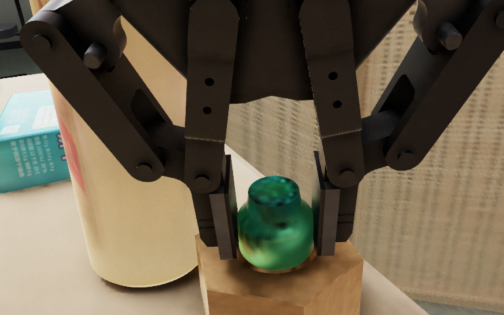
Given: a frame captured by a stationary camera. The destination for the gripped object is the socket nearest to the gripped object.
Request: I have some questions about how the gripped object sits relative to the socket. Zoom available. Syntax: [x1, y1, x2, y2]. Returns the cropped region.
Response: [210, 150, 370, 310]
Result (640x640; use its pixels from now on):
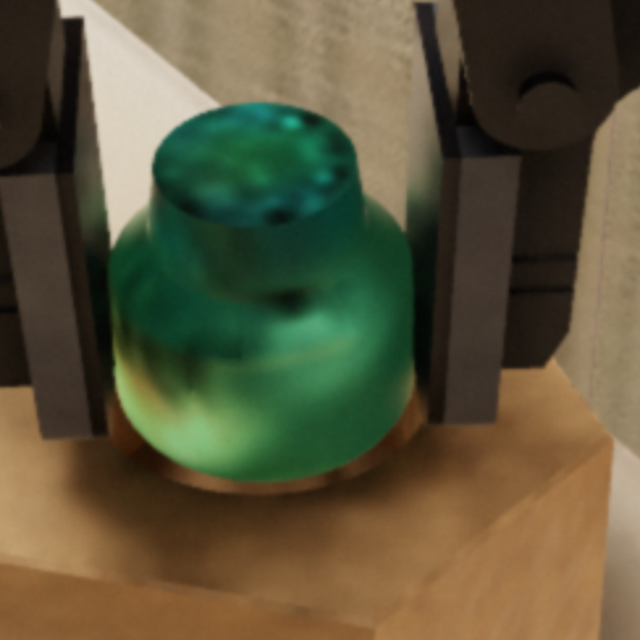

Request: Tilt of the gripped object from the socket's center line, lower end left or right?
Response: right

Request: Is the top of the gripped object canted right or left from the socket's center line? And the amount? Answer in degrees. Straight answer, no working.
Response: left, 2°

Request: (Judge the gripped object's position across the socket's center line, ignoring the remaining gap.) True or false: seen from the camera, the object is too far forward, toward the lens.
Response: True

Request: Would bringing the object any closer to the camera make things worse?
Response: Yes

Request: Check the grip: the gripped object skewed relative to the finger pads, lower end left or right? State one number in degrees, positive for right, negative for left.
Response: 1

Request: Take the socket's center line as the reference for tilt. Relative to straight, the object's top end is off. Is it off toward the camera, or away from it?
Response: toward

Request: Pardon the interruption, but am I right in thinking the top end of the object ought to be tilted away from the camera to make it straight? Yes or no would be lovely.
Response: Yes

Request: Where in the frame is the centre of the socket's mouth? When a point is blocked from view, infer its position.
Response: (258, 383)

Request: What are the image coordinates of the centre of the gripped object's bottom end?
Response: (265, 374)

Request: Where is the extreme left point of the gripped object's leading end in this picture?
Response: (116, 379)

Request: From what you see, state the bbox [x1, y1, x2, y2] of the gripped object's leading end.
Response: [117, 276, 415, 487]

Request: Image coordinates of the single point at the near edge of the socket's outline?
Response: (261, 494)

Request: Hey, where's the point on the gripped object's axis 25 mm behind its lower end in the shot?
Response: (254, 187)

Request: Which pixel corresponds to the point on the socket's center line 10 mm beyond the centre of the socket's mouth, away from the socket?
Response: (257, 305)

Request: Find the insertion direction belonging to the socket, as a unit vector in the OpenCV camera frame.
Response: [0.04, 0.91, 0.42]

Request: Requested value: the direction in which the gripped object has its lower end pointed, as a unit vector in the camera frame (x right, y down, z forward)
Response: [0.07, 0.84, 0.54]

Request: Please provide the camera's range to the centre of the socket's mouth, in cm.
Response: 19.8 cm

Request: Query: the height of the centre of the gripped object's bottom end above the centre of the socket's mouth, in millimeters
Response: 2.4 mm

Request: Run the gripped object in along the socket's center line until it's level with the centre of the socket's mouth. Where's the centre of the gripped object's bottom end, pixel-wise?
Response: (265, 393)

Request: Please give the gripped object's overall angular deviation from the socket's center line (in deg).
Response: 8°
